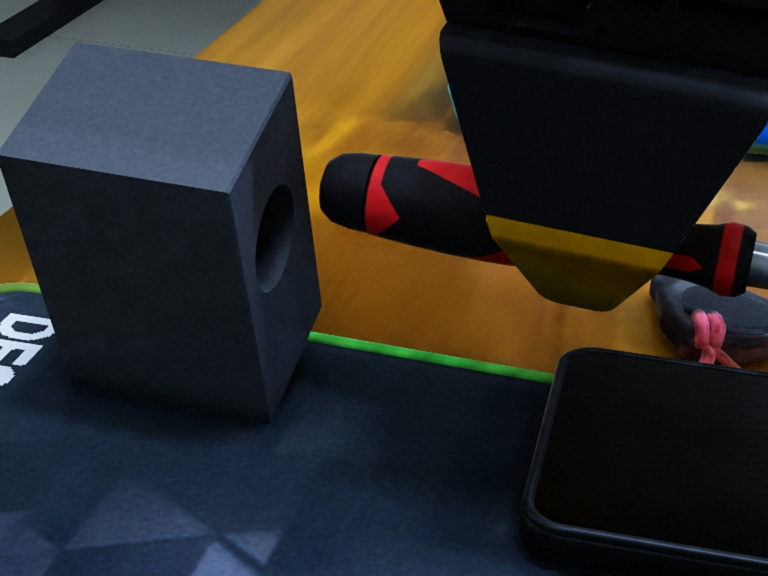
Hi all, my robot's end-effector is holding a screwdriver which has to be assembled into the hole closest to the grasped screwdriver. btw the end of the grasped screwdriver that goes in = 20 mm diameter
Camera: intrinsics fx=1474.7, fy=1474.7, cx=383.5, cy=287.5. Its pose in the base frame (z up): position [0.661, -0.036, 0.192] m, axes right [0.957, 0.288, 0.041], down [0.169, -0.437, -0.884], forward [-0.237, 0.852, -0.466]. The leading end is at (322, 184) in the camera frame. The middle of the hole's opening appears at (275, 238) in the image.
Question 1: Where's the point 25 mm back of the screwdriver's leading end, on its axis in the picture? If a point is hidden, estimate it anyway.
(429, 204)
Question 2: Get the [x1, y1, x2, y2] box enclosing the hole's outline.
[255, 183, 293, 292]
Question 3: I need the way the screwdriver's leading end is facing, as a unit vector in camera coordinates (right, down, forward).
[-0.95, -0.19, 0.23]
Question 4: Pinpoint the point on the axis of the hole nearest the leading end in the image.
(298, 241)
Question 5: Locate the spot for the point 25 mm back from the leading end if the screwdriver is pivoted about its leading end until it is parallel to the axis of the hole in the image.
(430, 201)
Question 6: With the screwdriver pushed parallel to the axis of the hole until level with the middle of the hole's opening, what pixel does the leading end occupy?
(300, 181)
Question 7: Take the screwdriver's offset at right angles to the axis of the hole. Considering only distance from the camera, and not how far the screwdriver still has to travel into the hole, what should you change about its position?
Move it closer to the camera
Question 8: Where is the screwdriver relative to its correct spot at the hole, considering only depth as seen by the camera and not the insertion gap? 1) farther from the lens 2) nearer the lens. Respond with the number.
1
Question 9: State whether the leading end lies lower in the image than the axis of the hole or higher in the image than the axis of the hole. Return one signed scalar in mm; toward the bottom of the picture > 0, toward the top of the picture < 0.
-13.4
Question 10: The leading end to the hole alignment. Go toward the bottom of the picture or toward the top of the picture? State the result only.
down
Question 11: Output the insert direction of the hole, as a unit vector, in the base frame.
[-1.00, 0.00, 0.00]
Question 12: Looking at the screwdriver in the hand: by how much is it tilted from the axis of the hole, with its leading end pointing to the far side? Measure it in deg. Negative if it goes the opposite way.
-0.2
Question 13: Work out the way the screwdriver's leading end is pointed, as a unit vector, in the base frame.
[-1.00, 0.01, 0.02]
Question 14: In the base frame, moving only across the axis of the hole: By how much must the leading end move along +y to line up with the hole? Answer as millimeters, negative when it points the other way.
-16.1
